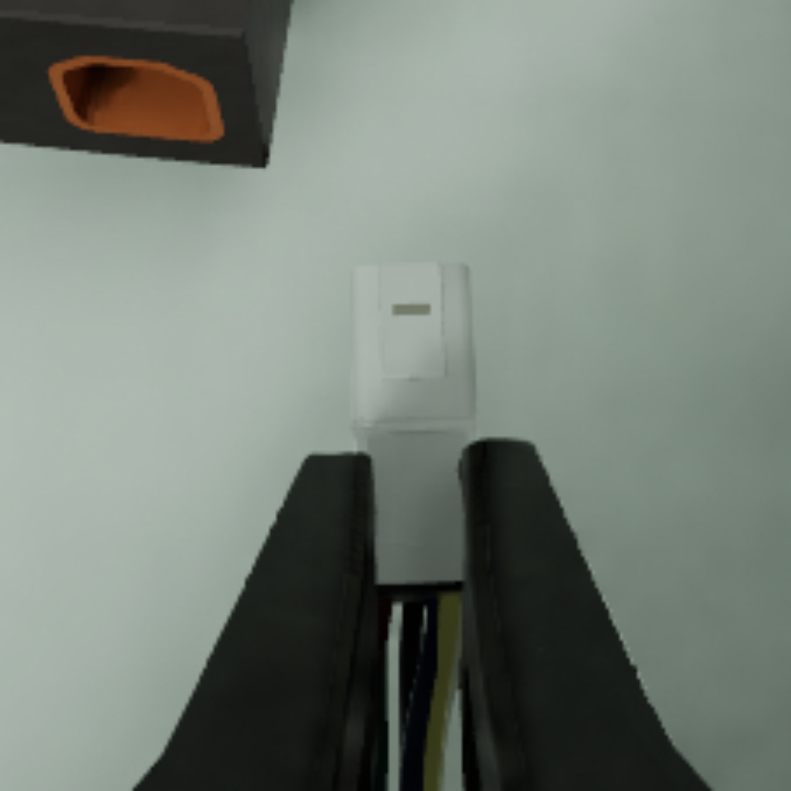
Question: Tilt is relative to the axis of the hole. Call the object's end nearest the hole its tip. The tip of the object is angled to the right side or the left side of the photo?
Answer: It is angled to the left side.

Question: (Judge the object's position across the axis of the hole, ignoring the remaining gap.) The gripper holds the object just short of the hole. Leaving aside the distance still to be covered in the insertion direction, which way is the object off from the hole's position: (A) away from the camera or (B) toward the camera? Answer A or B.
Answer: A

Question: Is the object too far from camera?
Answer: Yes

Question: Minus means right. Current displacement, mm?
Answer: -24 mm

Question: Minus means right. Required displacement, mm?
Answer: 24 mm

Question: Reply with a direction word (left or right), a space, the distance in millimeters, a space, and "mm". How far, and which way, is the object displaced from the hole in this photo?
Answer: right 24 mm
